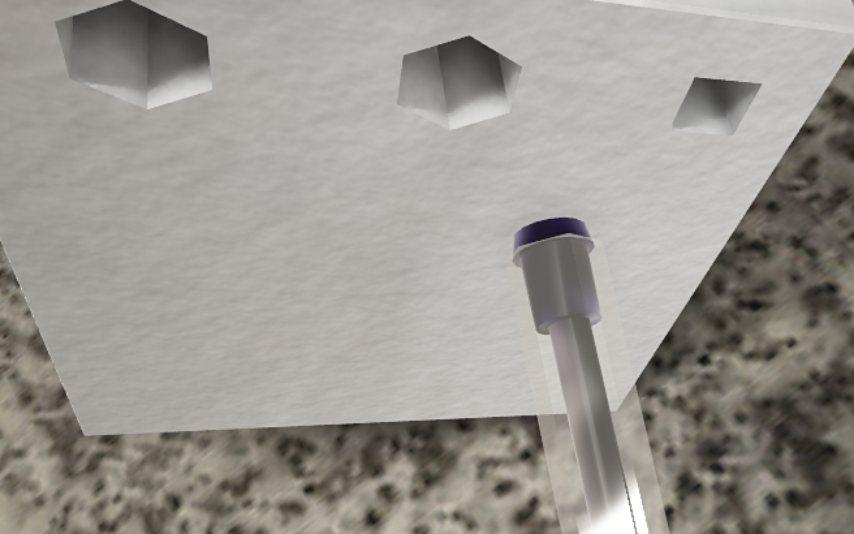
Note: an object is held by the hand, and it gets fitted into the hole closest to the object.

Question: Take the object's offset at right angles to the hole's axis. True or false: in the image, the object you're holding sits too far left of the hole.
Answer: False
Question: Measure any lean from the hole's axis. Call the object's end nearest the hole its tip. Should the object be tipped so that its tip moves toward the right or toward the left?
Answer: Its tip should move toward the right.
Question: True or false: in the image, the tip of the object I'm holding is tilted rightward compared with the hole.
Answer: False
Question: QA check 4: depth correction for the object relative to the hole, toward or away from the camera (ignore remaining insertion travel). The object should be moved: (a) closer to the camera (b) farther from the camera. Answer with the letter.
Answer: b
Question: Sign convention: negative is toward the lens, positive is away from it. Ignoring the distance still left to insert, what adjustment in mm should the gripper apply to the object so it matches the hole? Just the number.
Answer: 0.7
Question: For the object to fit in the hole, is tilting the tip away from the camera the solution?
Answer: Yes
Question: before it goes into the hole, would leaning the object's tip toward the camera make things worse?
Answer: yes
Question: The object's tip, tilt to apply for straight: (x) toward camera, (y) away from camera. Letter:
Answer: y
